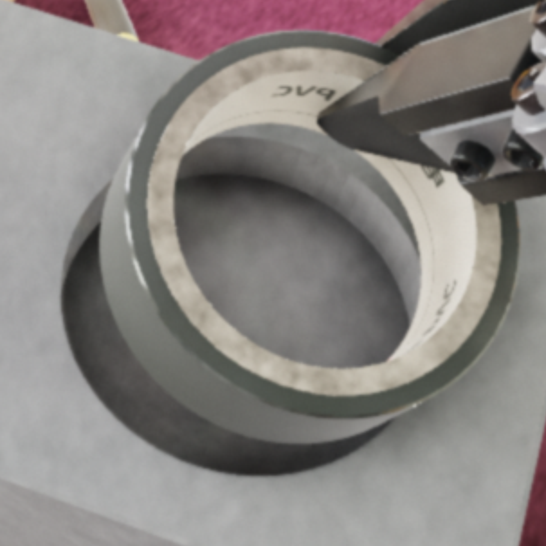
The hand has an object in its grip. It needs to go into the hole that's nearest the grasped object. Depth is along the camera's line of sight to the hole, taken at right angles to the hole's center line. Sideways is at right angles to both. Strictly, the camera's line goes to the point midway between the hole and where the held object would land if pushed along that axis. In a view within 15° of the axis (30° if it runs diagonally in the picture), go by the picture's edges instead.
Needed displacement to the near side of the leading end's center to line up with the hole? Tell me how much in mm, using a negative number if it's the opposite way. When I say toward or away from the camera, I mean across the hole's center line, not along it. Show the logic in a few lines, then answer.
Leading end at (283, 257), hole at (245, 296)
Gap along the axis ≈ 8.3 mm
Pushed straight in, it lands at (274, 279)
Its miss has a component of 25.7 px to the far side
Scale that way ≈ 5.72 px/mm
Offset = 25.7 / 5.72 = 4.5 mm
So: 4.5
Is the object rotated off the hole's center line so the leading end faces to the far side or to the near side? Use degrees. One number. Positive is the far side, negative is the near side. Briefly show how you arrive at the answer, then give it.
Leading end at (283, 257)
20 mm back along its center line: (322, 218)
If it were straight, that would be at (305, 196)
The difference has a component of 14.0 px to the near side
At about 6.14 px/mm, that's 14.0 / 6.14 = 2.3 mm
Its back end leans asin(2.3 / 20) = 7° that way, so its leading end points to the far side
So: 7
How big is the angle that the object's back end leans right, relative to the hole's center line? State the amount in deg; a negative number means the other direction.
9
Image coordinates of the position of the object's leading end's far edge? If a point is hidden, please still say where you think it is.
(341, 100)
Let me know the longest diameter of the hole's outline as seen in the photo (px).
375 px
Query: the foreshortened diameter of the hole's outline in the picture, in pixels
332 px
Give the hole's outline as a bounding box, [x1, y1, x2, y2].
[60, 136, 430, 475]
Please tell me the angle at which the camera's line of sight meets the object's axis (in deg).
23°
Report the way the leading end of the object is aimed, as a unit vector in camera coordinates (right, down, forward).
[-0.12, 0.34, 0.93]
